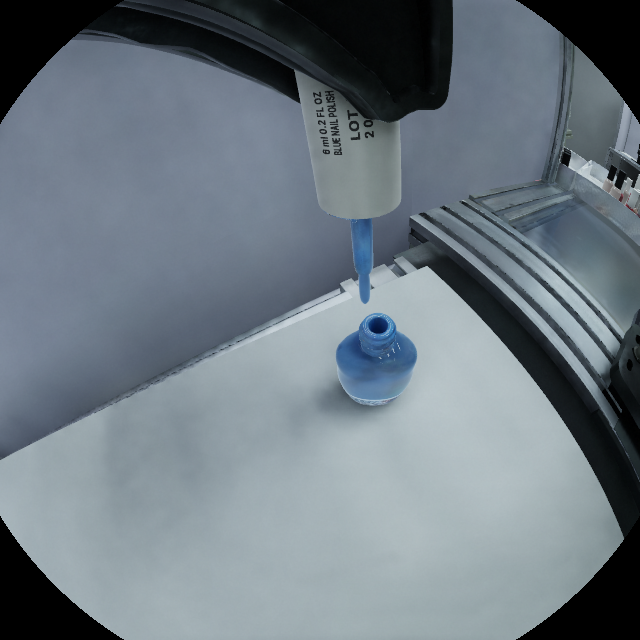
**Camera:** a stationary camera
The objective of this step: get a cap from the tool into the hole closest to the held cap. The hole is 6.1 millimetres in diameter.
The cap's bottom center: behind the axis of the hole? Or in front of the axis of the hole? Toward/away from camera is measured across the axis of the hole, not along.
behind

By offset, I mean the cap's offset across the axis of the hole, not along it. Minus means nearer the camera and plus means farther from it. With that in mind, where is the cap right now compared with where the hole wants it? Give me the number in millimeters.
+1.0 mm

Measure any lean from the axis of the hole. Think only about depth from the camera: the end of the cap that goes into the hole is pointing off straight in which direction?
Away from the camera

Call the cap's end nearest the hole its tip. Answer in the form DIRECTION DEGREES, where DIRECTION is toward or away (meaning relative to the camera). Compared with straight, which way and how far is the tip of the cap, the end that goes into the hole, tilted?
away 2
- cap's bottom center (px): (365, 302)
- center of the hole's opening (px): (378, 325)
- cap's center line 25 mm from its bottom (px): (362, 233)
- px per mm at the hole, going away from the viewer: 2.5
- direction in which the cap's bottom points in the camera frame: [0.16, 0.56, 0.81]

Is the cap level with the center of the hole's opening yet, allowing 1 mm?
no
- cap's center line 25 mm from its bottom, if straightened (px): (361, 230)
